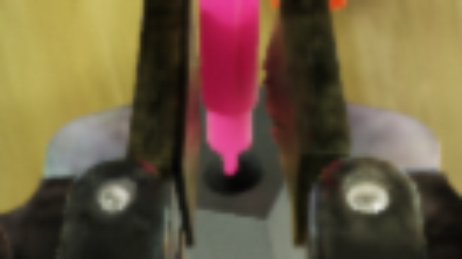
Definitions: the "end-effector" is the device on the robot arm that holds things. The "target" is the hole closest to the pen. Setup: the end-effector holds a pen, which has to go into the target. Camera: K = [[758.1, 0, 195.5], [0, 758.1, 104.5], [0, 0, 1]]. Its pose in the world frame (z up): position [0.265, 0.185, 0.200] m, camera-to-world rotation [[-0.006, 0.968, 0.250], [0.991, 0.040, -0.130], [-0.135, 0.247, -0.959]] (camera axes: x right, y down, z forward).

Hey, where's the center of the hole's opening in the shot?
x=234, y=172
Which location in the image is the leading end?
x=230, y=172
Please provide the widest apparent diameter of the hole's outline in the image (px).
64 px
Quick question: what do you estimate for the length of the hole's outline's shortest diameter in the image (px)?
42 px
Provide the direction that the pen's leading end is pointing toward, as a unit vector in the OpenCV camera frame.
[0.04, 0.72, 0.69]
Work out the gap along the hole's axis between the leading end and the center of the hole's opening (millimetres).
2.3 mm
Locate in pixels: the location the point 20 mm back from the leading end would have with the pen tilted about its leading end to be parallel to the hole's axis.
x=208, y=89
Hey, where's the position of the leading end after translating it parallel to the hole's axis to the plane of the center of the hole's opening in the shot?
x=232, y=181
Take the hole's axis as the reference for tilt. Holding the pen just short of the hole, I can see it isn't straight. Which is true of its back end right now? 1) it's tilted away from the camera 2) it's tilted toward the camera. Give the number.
2
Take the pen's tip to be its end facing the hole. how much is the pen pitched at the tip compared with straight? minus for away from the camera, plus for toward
-9°
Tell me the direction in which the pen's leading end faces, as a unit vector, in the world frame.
[0.87, -0.02, -0.49]
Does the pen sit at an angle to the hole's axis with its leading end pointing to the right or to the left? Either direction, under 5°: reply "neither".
Left
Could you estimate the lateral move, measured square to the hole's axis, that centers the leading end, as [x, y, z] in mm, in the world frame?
[-1.0, 0.2, -2.2]
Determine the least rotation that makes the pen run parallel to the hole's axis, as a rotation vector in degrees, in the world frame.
[5, -6, 10]
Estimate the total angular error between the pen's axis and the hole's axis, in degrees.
13°
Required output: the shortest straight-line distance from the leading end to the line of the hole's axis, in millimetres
2.4 mm
